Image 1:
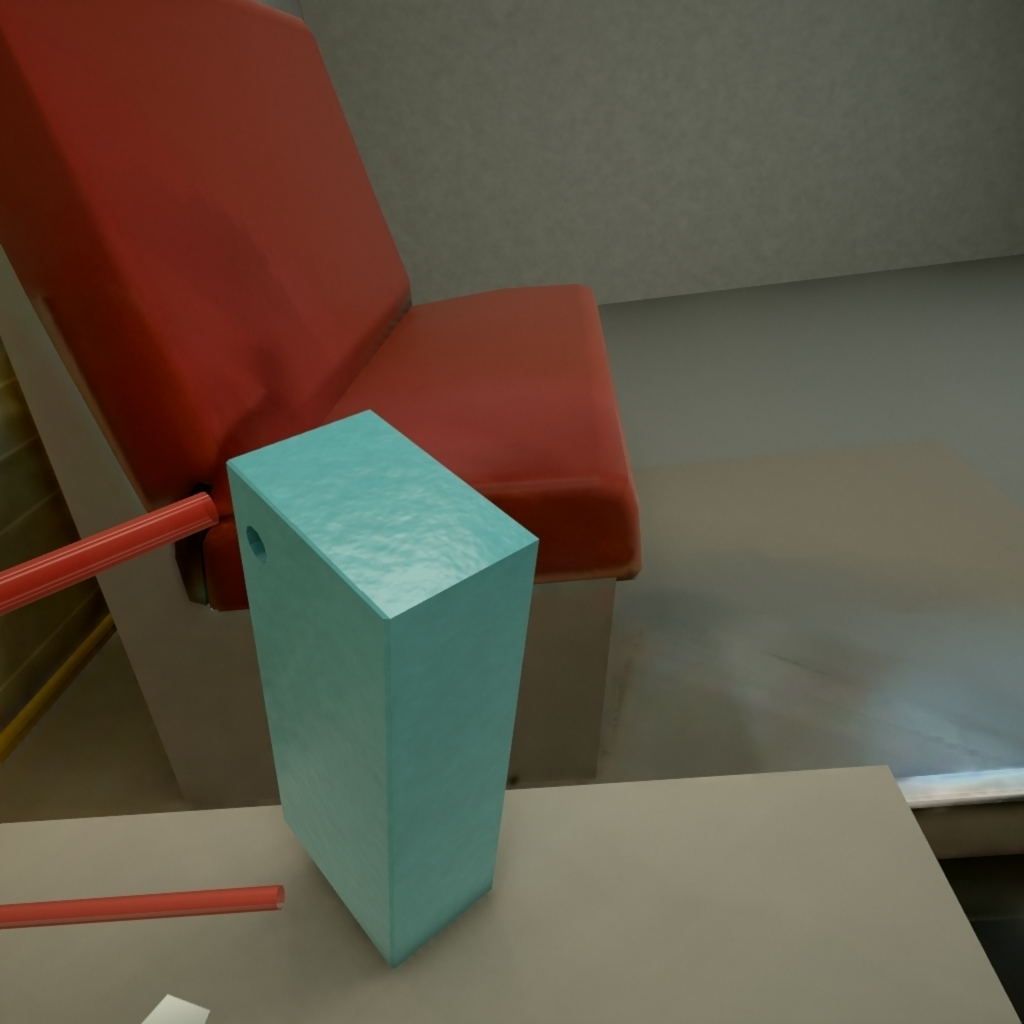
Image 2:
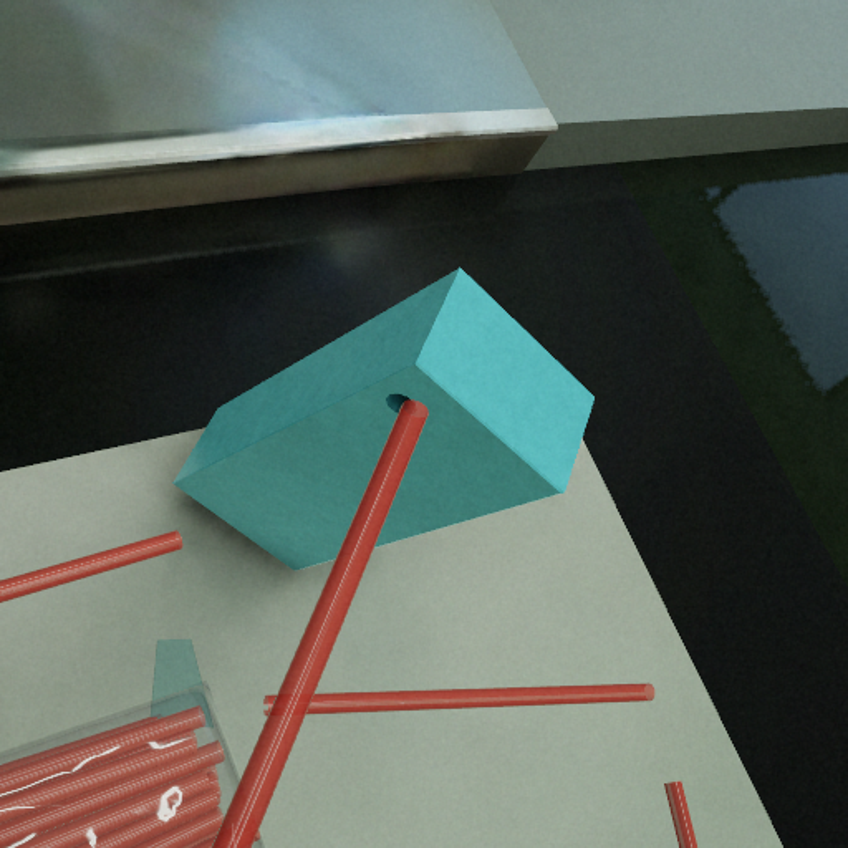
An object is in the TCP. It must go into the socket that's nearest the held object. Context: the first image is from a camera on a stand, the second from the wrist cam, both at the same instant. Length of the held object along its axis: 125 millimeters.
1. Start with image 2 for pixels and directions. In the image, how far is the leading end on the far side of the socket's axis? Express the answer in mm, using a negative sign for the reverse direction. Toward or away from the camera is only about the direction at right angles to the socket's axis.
-9.4

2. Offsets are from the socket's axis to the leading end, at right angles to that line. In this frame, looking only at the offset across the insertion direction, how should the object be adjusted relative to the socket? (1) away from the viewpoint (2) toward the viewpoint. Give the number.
1

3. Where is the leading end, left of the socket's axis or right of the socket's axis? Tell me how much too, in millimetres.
right, 3.0 mm

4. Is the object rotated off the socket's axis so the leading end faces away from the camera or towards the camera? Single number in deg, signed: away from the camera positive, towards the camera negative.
-1.0

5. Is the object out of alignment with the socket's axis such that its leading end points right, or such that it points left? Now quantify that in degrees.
left, 1.3 deg
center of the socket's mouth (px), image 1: [256, 544]
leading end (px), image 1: [209, 507]
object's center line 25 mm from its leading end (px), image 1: [43, 575]
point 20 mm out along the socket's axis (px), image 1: [137, 595]
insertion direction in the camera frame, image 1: [0.74, -0.37, 0.56]
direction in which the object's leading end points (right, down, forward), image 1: [0.72, -0.39, 0.57]
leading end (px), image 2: [415, 408]
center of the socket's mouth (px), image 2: [401, 404]
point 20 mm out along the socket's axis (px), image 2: [366, 480]
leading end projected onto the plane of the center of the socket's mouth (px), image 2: [425, 386]
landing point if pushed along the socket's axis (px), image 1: [245, 494]
